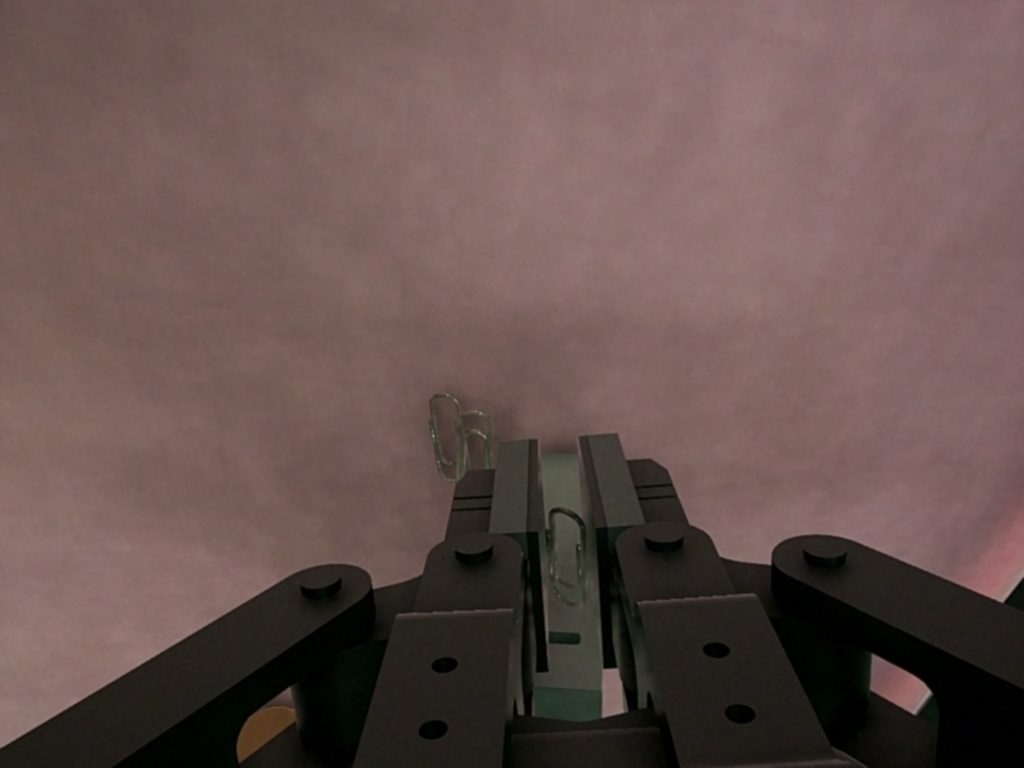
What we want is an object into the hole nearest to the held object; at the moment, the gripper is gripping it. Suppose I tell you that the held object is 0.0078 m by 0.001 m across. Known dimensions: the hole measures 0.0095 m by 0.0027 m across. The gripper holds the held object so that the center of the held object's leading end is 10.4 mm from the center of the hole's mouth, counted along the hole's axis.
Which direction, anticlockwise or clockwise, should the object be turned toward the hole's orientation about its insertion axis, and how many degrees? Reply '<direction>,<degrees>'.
anticlockwise,25
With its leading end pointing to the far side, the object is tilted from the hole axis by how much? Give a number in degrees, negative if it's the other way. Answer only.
3
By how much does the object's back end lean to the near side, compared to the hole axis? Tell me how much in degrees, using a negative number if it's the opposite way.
3
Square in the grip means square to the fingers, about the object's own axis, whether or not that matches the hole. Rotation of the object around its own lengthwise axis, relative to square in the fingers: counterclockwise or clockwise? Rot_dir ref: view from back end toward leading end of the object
Clockwise
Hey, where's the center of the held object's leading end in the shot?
(569, 604)
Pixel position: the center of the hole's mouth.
(556, 637)
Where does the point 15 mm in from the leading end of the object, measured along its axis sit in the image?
(566, 556)
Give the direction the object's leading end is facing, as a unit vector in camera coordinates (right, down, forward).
[0.07, 0.71, 0.70]
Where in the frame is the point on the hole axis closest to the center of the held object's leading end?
(554, 605)
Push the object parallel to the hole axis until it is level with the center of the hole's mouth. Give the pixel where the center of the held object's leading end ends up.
(569, 636)
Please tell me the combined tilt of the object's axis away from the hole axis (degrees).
3
